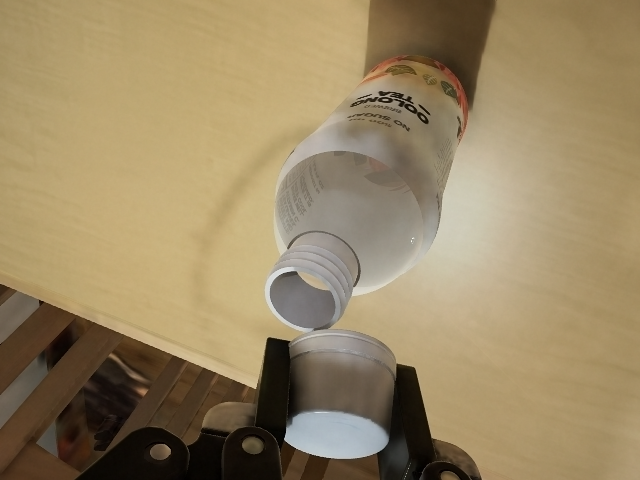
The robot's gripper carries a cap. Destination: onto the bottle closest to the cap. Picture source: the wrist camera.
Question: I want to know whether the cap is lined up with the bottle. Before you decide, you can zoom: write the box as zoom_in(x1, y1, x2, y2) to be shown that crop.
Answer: zoom_in(170, 160, 490, 480)
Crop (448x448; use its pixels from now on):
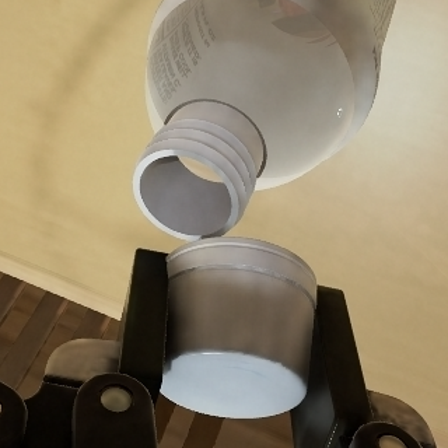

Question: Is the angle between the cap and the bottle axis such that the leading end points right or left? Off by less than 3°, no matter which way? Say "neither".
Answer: Left

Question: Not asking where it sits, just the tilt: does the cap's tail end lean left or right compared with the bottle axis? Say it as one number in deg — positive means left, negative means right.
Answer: -16

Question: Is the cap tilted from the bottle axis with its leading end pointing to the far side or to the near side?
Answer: Near side

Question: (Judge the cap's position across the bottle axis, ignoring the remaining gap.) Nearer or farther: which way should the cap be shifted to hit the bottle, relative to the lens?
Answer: Nearer

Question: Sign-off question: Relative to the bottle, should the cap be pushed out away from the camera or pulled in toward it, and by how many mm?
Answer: In toward the camera, 3 mm
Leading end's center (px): (237,280)
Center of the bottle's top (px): (184,197)
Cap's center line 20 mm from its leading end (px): (230,372)
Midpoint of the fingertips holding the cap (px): (228,304)
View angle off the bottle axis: 42°
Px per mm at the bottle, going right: 4.5
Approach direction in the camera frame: [0.31, -0.49, 0.81]
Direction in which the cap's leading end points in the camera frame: [0.10, -0.72, 0.68]
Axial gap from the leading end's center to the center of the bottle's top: 13 mm
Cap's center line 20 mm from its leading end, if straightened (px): (207,352)
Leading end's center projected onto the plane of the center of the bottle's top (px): (253,241)
